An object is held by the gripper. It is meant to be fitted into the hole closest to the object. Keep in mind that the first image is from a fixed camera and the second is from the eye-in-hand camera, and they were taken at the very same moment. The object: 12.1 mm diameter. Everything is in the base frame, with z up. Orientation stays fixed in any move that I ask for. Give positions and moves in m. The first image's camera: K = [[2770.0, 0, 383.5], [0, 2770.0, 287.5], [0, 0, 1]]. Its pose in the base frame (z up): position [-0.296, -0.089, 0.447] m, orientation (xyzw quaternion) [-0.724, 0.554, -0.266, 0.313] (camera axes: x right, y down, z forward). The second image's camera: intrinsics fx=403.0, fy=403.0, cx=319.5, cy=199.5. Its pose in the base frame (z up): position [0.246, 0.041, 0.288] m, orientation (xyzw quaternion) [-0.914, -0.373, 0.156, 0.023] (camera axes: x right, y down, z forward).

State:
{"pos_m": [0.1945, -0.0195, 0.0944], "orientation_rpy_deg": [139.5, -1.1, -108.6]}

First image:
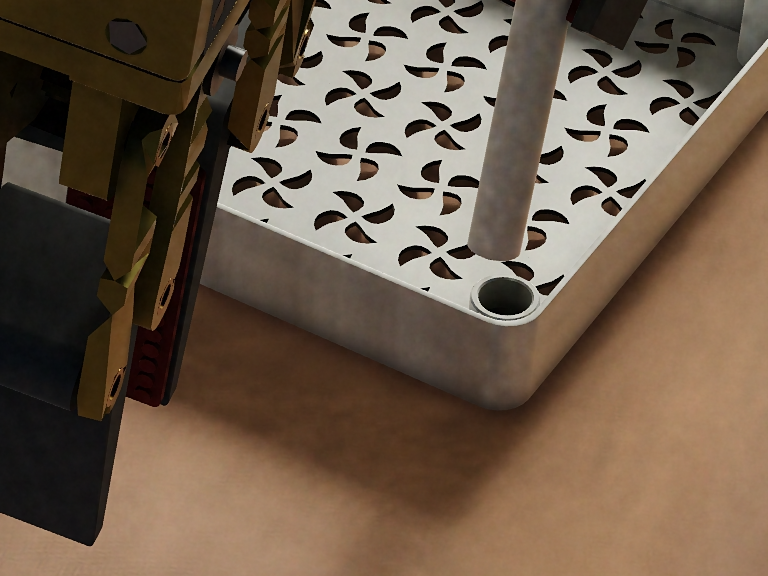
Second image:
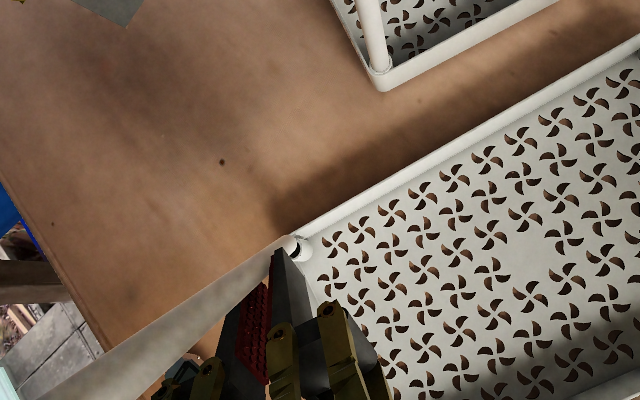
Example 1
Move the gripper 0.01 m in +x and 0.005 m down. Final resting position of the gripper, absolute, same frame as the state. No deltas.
[0.2045, -0.0195, 0.0894]
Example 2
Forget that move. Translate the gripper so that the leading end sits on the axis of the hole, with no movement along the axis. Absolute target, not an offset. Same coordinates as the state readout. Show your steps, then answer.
Now at [0.1945, -0.0195, 0.0944]
Move by [0.0003, -0.0036, 0.0000]
x: 0.1945 + 0.0003 = 0.1948
y: -0.0195 - 0.0036 = -0.0231
z: 0.0944 + 0.0000 = 0.0944
Answer: [0.1948, -0.0231, 0.0944]
